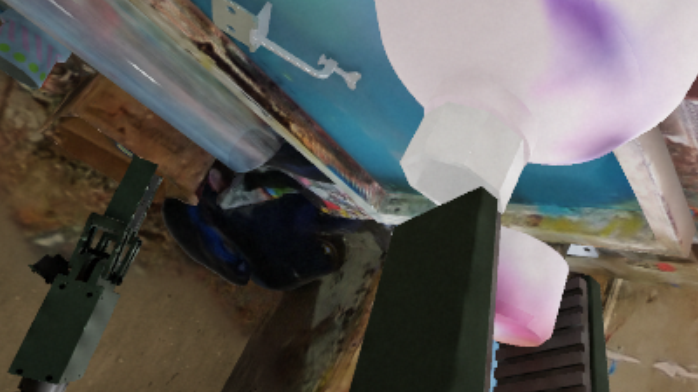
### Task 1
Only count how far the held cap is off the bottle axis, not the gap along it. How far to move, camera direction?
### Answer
10.0 mm toward the camera.

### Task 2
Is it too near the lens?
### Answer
No

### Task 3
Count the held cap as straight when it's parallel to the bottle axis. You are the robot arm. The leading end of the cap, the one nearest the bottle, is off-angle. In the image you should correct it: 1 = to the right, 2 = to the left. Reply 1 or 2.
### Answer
1

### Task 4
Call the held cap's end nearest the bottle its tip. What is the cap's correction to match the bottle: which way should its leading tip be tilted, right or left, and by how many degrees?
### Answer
Right, 5 degrees

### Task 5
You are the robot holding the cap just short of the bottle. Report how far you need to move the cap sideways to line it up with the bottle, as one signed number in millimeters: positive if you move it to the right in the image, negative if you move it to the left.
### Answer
-15.8 mm

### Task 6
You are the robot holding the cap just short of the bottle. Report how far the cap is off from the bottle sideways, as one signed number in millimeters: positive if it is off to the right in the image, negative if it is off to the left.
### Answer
+15.8 mm
